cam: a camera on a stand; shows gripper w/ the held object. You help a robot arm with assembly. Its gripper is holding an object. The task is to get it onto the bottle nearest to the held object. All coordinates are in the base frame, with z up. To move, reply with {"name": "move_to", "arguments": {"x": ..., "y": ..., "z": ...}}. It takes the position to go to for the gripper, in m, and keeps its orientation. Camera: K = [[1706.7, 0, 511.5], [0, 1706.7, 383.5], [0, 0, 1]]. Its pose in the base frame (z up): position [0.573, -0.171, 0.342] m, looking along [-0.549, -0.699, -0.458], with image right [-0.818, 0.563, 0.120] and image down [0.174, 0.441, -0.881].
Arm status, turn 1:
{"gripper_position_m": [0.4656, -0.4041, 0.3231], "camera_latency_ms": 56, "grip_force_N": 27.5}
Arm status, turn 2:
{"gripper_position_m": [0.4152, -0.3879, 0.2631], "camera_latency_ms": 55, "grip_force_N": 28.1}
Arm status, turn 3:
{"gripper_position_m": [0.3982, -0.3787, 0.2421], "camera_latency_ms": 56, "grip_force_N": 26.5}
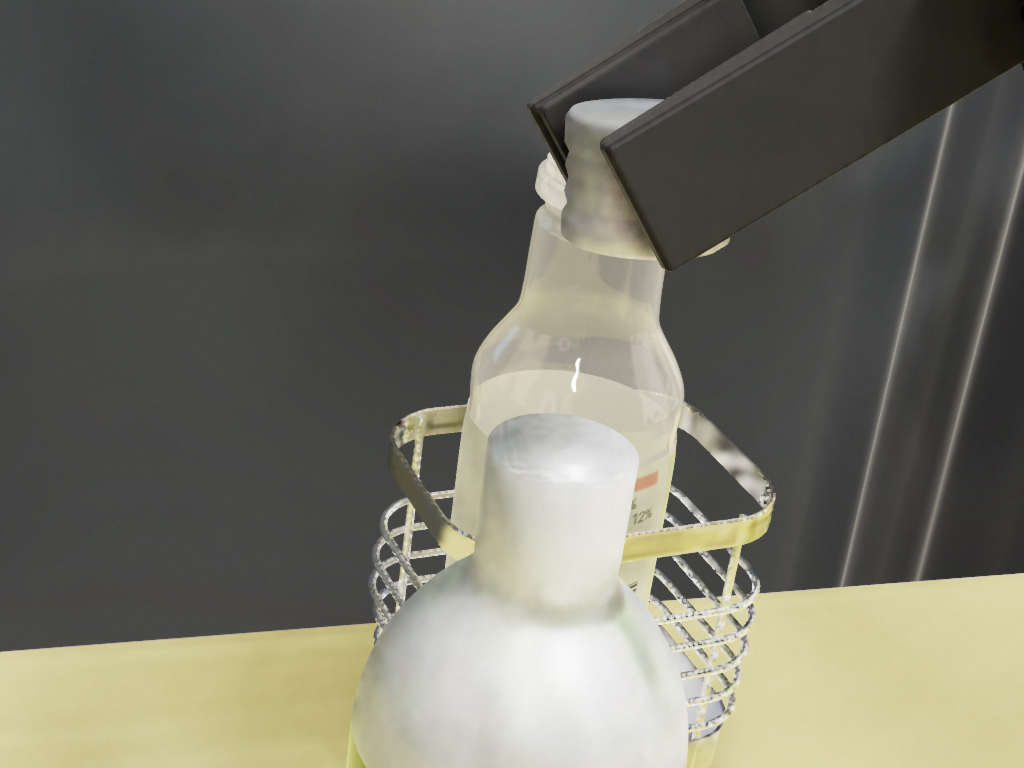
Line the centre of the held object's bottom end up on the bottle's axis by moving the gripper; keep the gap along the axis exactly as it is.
{"name": "move_to", "arguments": {"x": 0.4105, "y": -0.3770, "z": 0.2421}}
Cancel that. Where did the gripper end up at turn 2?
[0.4152, -0.3879, 0.2631]
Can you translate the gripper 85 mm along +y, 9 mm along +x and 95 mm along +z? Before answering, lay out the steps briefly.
Now at [0.3982, -0.3787, 0.2421]
Move by [0.0090, 0.0850, 0.0950]
x: 0.3982 + 0.0090 = 0.4072
y: -0.3787 + 0.0850 = -0.2937
z: 0.2421 + 0.0950 = 0.3371
=> {"name": "move_to", "arguments": {"x": 0.4072, "y": -0.2937, "z": 0.3371}}
